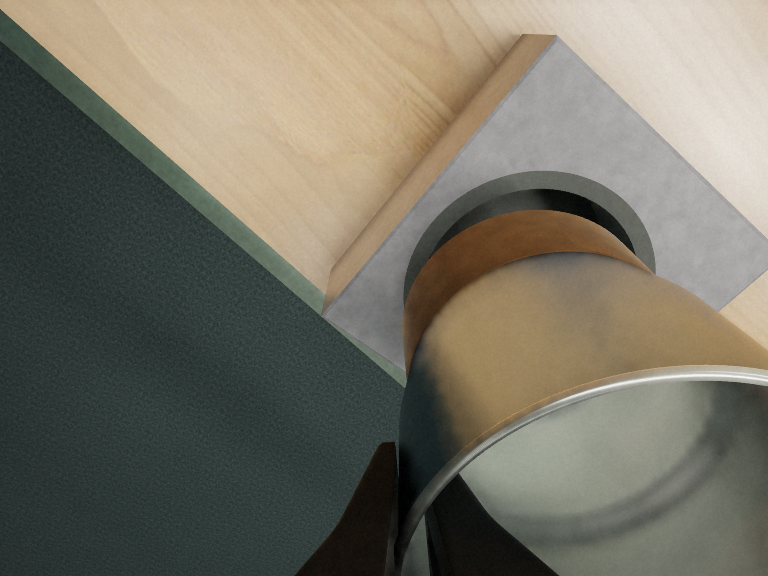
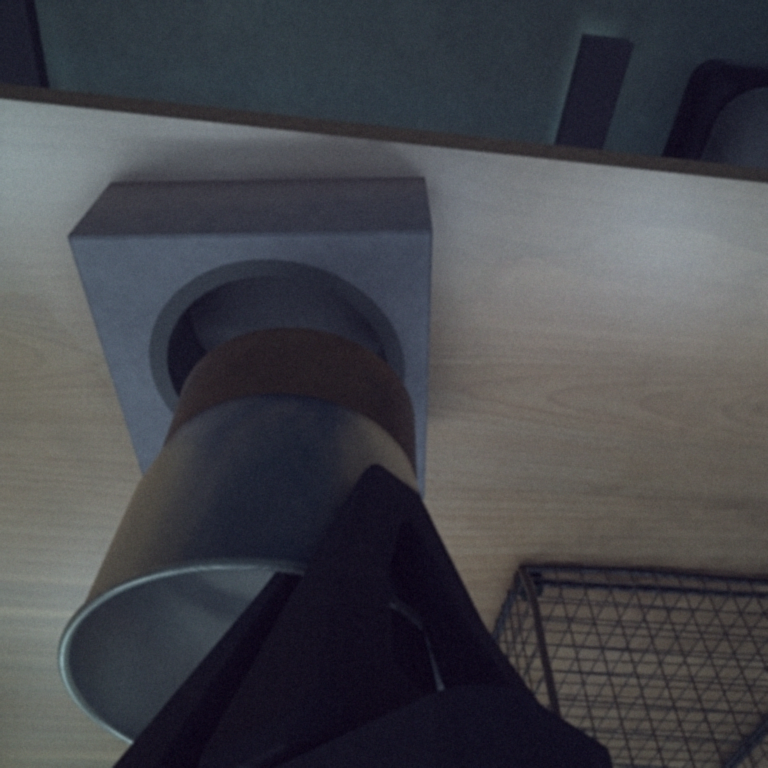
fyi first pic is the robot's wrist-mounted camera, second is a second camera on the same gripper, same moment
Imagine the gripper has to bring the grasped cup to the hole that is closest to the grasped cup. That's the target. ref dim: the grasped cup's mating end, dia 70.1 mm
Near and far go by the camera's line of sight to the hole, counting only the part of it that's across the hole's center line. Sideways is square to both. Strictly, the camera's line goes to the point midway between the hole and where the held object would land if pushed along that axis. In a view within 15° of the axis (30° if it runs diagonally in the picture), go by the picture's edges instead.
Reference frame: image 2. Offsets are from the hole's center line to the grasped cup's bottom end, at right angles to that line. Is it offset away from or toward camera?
Toward
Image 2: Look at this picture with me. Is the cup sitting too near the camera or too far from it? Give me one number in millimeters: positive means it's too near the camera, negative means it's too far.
+4 mm
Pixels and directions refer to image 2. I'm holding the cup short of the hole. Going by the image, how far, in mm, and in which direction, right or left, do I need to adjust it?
9 mm, left
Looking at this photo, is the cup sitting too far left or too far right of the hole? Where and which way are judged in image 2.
It's sitting too far right.
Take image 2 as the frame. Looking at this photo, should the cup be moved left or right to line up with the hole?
It should be moved left.
